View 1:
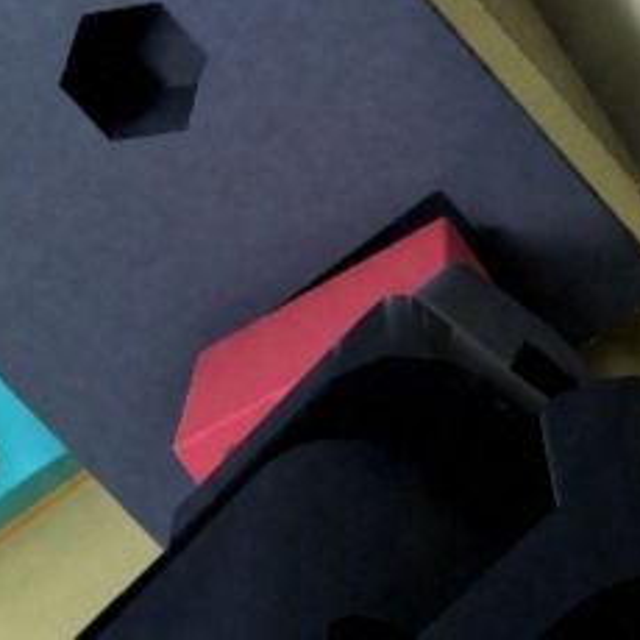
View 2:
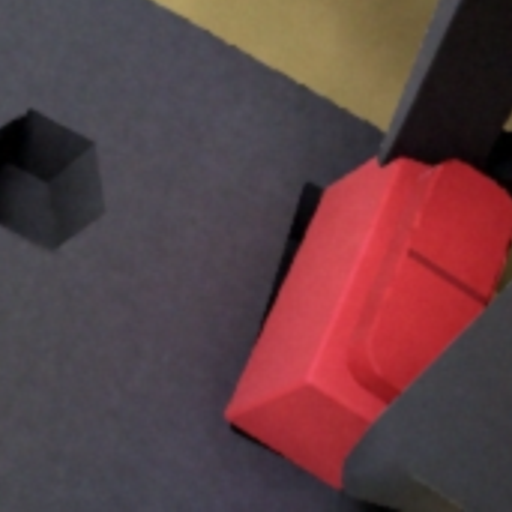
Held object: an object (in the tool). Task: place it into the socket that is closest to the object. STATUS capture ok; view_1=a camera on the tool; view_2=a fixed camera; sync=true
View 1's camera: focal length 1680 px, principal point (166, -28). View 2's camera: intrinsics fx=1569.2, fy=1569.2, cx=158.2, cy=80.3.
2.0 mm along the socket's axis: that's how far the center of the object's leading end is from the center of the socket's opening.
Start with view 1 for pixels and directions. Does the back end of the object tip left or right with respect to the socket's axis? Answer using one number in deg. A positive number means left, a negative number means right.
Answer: 3

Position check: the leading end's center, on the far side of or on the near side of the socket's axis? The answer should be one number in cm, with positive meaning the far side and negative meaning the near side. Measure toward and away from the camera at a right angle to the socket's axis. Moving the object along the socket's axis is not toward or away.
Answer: 0.04

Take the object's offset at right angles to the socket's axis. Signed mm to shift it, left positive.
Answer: -1.1 mm

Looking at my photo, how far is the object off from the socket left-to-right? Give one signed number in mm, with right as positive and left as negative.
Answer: -1.1 mm

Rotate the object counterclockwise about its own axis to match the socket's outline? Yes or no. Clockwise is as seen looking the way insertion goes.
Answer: yes

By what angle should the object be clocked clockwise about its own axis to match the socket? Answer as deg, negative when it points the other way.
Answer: -6
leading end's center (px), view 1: (359, 343)
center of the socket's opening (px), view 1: (368, 330)
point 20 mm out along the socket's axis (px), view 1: (370, 431)
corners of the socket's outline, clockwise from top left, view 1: (204, 360), (439, 187), (538, 300), (302, 465)
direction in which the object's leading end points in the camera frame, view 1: [0.15, -0.26, 0.95]
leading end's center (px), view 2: (333, 332)
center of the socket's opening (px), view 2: (329, 330)
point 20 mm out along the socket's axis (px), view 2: (428, 283)
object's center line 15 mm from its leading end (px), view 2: (401, 299)
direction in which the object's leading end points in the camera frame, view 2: [-0.38, 0.37, 0.85]
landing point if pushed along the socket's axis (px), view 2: (324, 337)
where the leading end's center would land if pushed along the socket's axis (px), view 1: (358, 334)

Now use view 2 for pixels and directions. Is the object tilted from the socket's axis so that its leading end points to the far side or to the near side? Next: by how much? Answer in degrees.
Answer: 3° to the far side

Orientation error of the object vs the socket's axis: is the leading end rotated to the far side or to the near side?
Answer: far side
